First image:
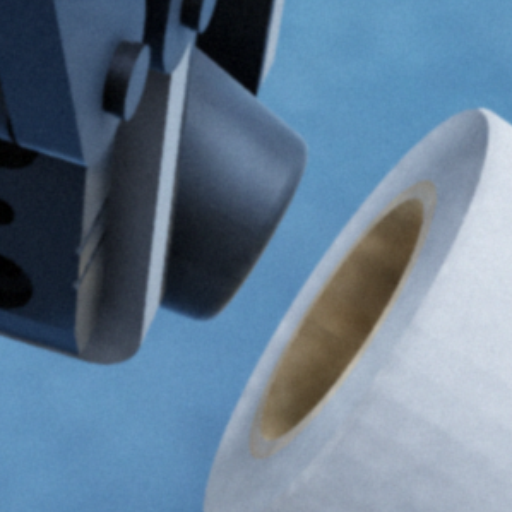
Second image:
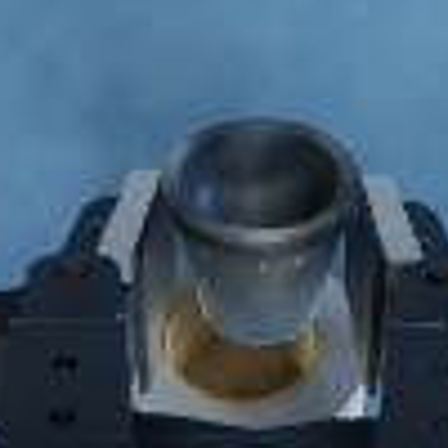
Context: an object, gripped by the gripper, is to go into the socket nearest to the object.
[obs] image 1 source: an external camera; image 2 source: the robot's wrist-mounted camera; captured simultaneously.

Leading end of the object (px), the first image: [260, 235]
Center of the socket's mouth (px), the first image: [340, 318]
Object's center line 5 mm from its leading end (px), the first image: [215, 209]
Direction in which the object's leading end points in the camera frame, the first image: [0.84, 0.48, 0.25]
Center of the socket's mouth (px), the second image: [239, 340]
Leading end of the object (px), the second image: [259, 306]
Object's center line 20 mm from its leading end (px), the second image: [260, 225]
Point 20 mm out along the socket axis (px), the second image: [239, 272]
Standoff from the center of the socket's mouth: 10.6 mm
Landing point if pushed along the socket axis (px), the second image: [259, 340]
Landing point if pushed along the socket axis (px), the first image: [349, 293]
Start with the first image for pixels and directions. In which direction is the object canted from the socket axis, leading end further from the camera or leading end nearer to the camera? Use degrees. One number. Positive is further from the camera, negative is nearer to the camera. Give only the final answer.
-3
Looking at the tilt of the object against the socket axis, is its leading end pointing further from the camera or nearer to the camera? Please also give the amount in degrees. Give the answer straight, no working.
3 deg nearer
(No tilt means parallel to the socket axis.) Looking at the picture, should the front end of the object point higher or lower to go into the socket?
lower
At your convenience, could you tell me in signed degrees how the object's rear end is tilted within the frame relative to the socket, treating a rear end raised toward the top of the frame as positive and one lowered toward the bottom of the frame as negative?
-3°
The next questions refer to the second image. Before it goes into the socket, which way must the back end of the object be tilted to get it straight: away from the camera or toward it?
The back end must be tilted 4° toward the camera.
